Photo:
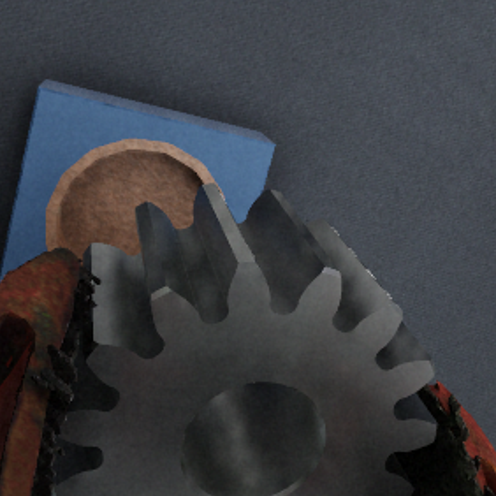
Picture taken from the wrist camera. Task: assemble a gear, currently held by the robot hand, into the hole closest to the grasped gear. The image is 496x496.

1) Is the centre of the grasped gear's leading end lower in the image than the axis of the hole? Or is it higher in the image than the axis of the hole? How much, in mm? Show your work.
Leading end at (215, 329), hole at (138, 228)
Gap along the axis ≈ 100.8 mm
Pushed straight in, it lands at (166, 176)
Its miss has a component of 51.0 px up in the image
Scale that way ≈ 3.66 px/mm
Offset = 51.0 / 3.66 = 13.9 mm
Answer: 13.9 mm higher
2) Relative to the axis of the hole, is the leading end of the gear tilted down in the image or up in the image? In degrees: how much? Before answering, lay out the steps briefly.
Leading end at (215, 329)
20 mm back along its center line: (244, 417)
If it were straight, that would be at (238, 401)
The difference has a component of 16.5 px down in the image
At about 8.12 px/mm, that's 16.5 / 8.12 = 2.0 mm
Its rear end leans asin(2.0 / 20) = 6° that way, so its leading end points up in the image
Answer: 6 degrees up
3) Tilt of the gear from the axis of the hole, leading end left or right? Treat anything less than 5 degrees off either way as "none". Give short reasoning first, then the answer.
Leading end at (215, 329)
20 mm back along its center line: (244, 417)
If it were straight, that would be at (238, 401)
The difference has a component of 6.1 px right
At about 8.9 px/mm, that's 6.1 / 8.9 = 0.7 mm
Its rear end leans asin(0.7 / 20) = 2° that way, so its leading end points left
Answer: none
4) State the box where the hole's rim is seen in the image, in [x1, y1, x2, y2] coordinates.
[56, 149, 217, 303]
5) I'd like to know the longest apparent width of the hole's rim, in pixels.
162
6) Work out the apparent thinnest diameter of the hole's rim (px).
154
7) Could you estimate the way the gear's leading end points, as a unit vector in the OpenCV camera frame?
[-0.20, -0.33, 0.92]
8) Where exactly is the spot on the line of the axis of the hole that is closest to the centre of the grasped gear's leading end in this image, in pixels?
(160, 426)
